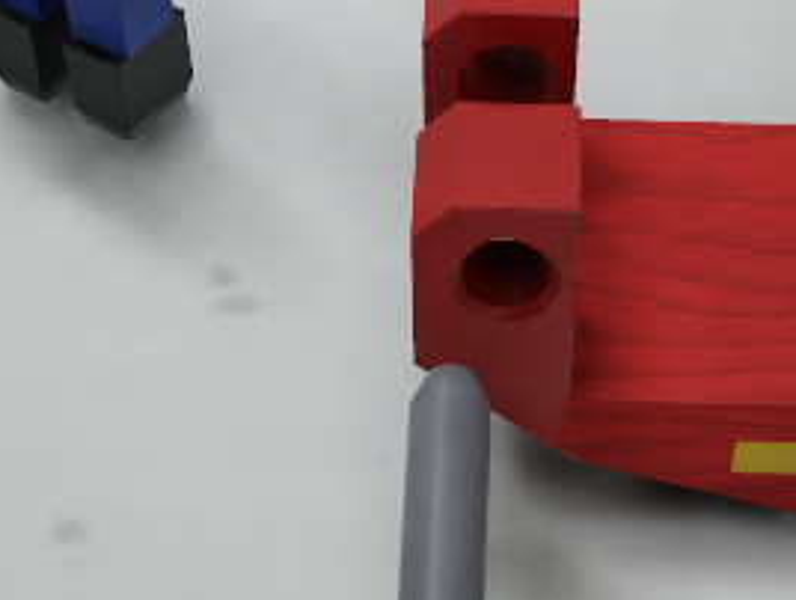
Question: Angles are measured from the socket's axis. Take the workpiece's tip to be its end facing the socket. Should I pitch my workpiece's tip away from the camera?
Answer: Yes.
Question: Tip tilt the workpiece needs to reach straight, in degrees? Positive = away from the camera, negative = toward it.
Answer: +2°
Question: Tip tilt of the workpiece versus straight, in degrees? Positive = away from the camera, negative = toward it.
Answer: -2°
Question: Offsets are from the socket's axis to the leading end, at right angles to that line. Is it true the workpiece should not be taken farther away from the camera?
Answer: Yes
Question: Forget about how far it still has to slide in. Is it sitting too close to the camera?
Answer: No
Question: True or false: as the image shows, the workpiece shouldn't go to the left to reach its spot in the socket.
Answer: True
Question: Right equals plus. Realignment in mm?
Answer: 5.0 mm
